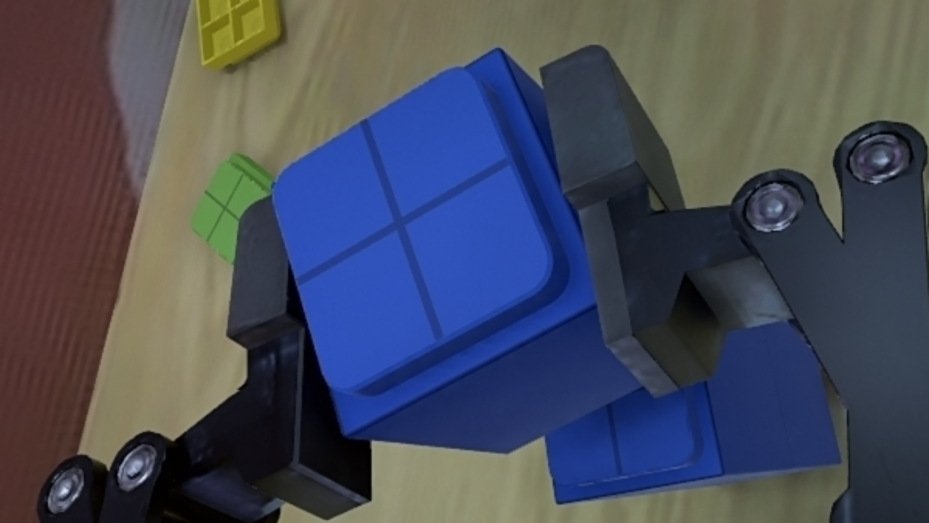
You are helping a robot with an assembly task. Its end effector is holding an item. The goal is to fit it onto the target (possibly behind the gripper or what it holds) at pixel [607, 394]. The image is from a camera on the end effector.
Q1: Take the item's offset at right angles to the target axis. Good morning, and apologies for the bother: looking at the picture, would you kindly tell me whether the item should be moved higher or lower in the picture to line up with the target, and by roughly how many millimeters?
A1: Lower, by 13 mm

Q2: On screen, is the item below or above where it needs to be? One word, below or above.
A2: above

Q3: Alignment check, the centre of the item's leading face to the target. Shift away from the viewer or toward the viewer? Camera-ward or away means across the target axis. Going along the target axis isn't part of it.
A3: Away

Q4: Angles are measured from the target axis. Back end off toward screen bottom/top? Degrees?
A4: Toward screen top, 4.6°

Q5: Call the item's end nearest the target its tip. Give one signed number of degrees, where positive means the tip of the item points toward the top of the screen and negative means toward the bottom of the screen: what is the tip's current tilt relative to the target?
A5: -4.6

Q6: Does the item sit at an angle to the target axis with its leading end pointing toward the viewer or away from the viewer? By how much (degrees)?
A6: Away, 7.3 degrees

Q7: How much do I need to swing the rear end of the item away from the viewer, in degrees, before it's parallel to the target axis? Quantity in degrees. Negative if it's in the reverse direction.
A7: 7.3

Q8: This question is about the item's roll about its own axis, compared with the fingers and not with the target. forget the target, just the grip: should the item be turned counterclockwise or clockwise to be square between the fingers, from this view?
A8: clockwise

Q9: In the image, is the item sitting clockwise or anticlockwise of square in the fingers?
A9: anticlockwise

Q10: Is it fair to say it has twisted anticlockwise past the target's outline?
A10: Yes

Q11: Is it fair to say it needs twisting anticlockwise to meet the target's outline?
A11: No

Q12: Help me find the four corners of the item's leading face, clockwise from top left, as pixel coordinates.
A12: [433, 259], [614, 157], [707, 354], [504, 456]

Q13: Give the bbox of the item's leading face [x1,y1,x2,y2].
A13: [433, 157, 707, 456]

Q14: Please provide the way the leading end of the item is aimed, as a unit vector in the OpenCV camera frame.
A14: [0.35, 0.27, 0.89]

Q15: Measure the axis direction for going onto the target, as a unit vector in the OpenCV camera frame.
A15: [0.48, 0.20, 0.85]

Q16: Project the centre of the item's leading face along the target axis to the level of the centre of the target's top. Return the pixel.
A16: [641, 322]

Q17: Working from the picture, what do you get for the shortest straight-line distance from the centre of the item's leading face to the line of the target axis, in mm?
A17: 13 mm
